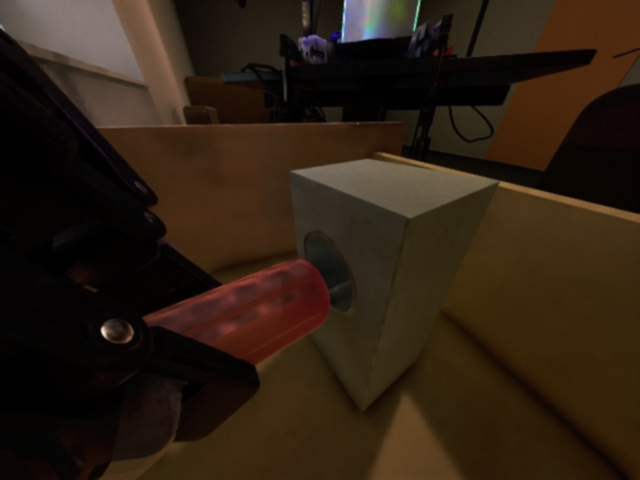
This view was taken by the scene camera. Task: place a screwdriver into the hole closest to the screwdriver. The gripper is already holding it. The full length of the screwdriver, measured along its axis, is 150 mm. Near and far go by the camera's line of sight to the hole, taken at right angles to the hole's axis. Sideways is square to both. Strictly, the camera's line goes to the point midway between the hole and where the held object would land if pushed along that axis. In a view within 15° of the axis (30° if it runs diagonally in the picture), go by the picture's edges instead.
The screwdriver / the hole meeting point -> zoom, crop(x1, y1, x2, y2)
crop(180, 190, 410, 420)
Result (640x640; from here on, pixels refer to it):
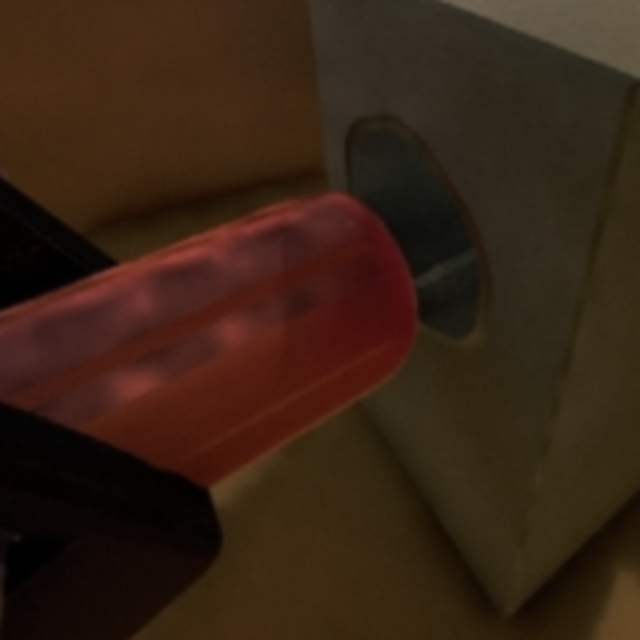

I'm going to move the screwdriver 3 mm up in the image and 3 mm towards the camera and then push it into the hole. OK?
Yes. It's already straight, so go ahead.

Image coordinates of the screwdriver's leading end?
[388, 261]

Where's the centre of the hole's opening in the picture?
[405, 232]

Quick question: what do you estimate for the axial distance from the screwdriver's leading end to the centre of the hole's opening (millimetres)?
3 mm

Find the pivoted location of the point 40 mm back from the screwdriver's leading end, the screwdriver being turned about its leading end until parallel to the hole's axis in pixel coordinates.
[106, 400]

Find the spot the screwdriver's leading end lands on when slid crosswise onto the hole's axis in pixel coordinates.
[386, 241]

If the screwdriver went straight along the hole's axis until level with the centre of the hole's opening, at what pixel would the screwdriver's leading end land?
[407, 252]
